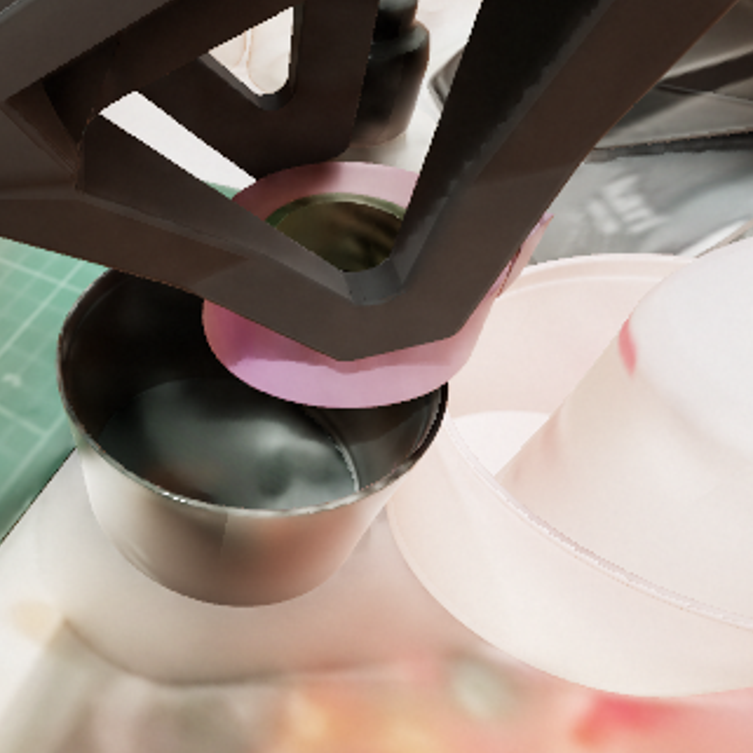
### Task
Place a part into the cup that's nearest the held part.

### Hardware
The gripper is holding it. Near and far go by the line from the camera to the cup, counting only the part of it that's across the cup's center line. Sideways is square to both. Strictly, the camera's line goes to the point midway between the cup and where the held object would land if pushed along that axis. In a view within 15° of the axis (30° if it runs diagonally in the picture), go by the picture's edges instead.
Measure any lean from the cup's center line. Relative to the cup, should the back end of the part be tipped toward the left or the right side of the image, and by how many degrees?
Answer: Toward the right side, 2 degrees
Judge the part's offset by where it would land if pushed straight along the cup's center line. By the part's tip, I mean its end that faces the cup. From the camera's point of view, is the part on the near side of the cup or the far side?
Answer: The far side.
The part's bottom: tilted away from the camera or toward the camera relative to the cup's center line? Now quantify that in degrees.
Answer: Toward, 1°
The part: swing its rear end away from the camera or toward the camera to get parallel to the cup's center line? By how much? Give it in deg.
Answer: Toward, 1°
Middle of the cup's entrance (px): (230, 350)
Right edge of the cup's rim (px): (441, 387)
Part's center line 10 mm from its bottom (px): (334, 275)
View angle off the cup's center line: 38°
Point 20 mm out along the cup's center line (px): (240, 275)
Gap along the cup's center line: 1.4 mm
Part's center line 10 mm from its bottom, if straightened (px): (336, 276)
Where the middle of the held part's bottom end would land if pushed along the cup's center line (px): (324, 319)
